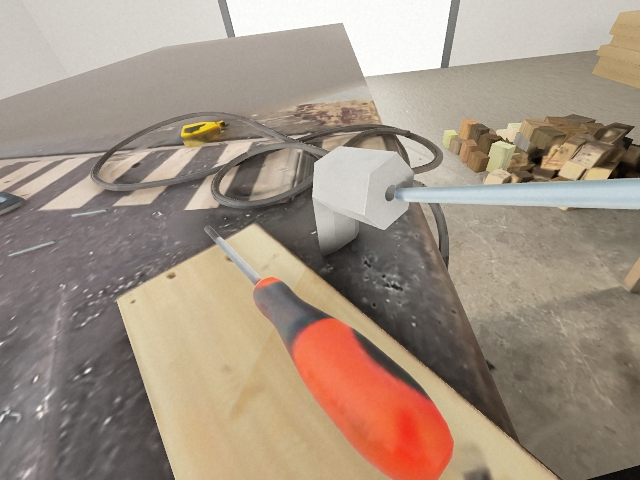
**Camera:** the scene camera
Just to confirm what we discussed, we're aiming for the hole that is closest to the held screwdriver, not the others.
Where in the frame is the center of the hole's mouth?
(390, 193)

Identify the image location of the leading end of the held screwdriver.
(398, 195)

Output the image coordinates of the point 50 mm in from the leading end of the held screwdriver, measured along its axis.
(496, 192)

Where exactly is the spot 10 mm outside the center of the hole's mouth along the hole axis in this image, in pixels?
(406, 197)

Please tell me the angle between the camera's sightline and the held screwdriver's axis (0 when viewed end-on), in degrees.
41°

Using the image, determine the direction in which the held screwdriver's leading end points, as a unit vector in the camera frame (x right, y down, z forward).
[-0.42, -0.13, 0.90]

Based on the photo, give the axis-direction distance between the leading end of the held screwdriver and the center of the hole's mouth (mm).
3 mm

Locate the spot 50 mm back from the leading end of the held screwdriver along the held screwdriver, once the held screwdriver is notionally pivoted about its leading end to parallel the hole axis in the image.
(505, 221)

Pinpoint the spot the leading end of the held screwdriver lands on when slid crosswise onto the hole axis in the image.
(395, 194)

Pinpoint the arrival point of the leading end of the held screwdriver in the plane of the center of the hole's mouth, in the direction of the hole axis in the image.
(393, 193)

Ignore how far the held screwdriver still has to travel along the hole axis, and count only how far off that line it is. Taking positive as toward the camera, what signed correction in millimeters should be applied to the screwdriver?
+2 mm

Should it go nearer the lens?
Yes

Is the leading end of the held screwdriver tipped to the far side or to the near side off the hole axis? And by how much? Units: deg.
Far side, 14°

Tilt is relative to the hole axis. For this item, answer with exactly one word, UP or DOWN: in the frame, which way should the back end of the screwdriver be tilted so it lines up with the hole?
DOWN
